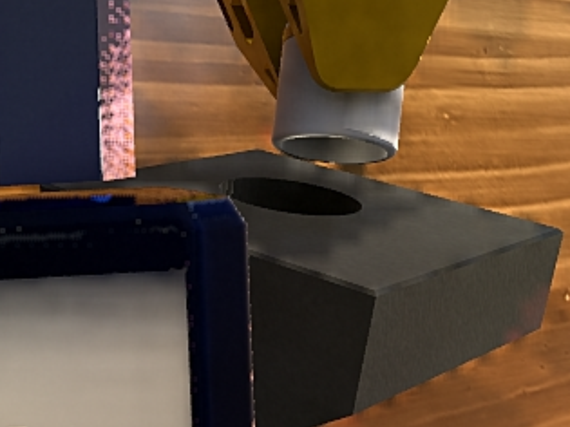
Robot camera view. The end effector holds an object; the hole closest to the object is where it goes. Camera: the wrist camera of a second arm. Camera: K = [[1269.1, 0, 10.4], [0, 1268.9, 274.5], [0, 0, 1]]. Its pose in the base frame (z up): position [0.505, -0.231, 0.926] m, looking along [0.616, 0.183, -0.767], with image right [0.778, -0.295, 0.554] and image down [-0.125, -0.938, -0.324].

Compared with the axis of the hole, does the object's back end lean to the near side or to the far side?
Far side

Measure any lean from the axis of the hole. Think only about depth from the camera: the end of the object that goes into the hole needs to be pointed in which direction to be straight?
Away from the camera

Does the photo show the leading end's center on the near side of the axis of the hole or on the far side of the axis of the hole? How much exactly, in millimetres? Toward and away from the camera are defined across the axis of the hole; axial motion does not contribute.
1 mm to the near side

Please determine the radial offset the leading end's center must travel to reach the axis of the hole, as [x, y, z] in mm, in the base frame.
[-2.9, 3.2, -4.3]

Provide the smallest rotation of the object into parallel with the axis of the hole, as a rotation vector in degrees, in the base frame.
[17, -11, 15]

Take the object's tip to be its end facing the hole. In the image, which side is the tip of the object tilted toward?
Right

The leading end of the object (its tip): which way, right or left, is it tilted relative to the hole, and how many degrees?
Right, 3°

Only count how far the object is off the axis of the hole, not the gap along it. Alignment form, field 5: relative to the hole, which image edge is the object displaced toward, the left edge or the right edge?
Right edge

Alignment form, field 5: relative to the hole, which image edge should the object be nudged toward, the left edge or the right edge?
Left edge
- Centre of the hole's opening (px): [289, 195]
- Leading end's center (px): [333, 150]
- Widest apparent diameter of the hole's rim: 144 px
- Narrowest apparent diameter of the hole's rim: 32 px
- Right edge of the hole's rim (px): [362, 206]
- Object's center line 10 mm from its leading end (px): [339, 95]
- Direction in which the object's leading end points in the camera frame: [-0.14, 0.98, -0.12]
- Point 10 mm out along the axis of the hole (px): [298, 141]
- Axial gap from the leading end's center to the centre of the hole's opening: 10 mm
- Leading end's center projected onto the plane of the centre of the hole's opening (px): [323, 202]
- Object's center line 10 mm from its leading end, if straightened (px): [343, 94]
